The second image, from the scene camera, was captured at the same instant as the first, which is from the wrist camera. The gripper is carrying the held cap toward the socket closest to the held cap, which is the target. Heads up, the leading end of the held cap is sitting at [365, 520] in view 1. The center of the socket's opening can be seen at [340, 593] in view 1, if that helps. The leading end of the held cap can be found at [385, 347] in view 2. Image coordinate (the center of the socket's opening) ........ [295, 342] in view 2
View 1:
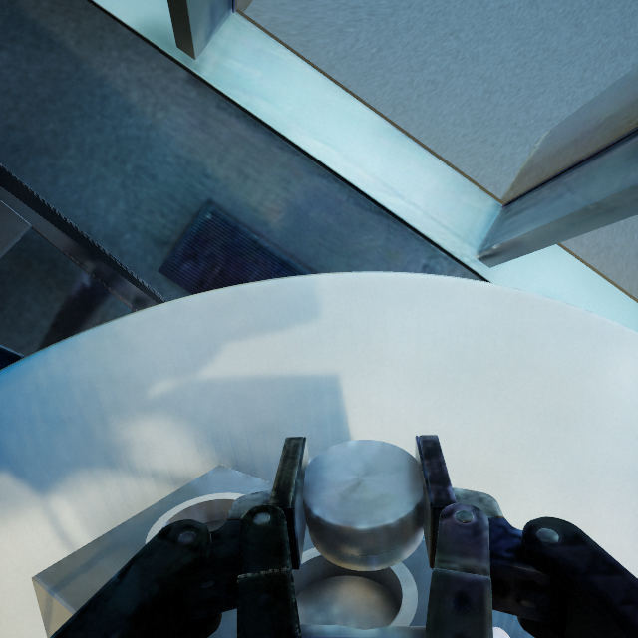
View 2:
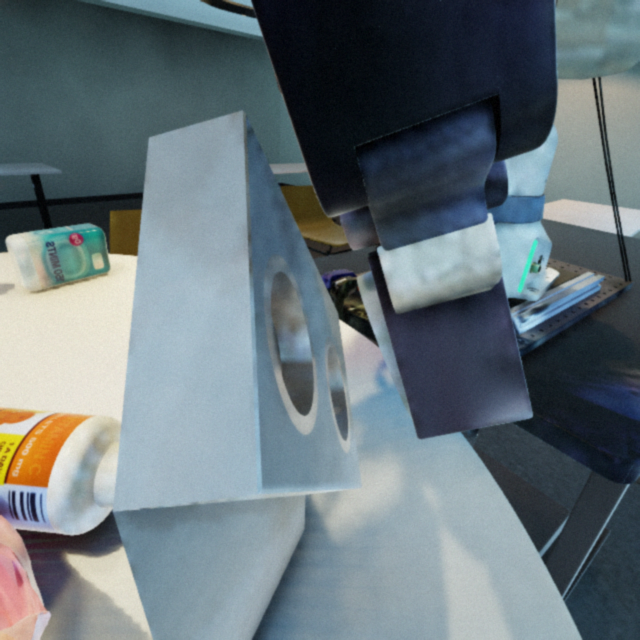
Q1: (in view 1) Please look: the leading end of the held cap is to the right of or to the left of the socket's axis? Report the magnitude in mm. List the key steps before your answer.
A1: Leading end at [365, 520], socket at [340, 593]
Gap along the axis ≈ 24.8 mm
Pushed straight in, it lands at [371, 585]
Its miss has a component of 31.6 px to the right
Scale that way ≈ 2.98 px/mm
Offset = 31.6 / 2.98 = 10.6 mm
=> right, 10.6 mm
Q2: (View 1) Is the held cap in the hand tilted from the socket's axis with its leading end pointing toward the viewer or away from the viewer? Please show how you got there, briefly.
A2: If it were straight, the held cap would be seen about 55° from end-on
It's seen about 44° from end-on
Its tail end leans 55 - 44 = 11° toward the viewer, so its leading end points away from the viewer
=> away
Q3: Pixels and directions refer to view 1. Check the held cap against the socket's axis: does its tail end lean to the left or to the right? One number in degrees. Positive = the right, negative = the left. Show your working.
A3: Leading end at [365, 520]
10 mm back along its center line: [363, 497]
If it were straight, that would be at [363, 493]
The difference has a component of 0.5 px to the left
At about 3.13 px/mm, that's 0.5 / 3.13 = 0.2 mm
Its tail end leans asin(0.2 / 10) = 1° that way, so its leading end points to the right
=> -1
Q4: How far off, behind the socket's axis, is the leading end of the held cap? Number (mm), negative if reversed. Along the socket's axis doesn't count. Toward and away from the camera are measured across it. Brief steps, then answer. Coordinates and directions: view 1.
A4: View 1: leading end at [365, 520], socket at [340, 593]
View 2: leading end at [385, 347], socket at [295, 342]
Let g be the gap along the axis, d the offset away from view 1's camera, and s the offset to the right in view 1
s ≈ 10.6 mm
In view 1 it looks 19.8 mm out along the axis: 0.75 g + 0.67 d - 0.02 s = 19.8
In view 2 it looks 5.3 mm across the axis (down is positive): 0.96 d + 0.28 s = 5.3
Solving: g = 24.5 mm, d = 2.4 mm
=> +2.4
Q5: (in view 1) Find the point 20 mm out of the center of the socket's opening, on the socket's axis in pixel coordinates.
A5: [335, 540]
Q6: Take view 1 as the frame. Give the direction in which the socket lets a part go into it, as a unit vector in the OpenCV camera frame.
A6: [0.10, 0.97, 0.23]
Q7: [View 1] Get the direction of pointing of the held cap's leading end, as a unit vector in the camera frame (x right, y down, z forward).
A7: [0.11, 0.90, 0.41]
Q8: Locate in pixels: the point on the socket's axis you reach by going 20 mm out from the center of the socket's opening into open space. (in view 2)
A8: [365, 329]
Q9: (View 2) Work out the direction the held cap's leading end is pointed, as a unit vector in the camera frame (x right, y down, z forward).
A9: [-0.91, 0.37, 0.19]
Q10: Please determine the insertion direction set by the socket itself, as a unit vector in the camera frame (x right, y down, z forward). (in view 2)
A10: [-0.97, 0.19, 0.16]
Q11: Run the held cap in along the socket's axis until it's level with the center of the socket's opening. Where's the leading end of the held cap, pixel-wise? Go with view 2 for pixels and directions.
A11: [290, 364]
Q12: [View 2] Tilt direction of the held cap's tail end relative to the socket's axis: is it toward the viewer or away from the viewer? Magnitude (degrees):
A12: toward, 3 degrees
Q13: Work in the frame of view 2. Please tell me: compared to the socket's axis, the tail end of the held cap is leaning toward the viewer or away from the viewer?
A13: toward
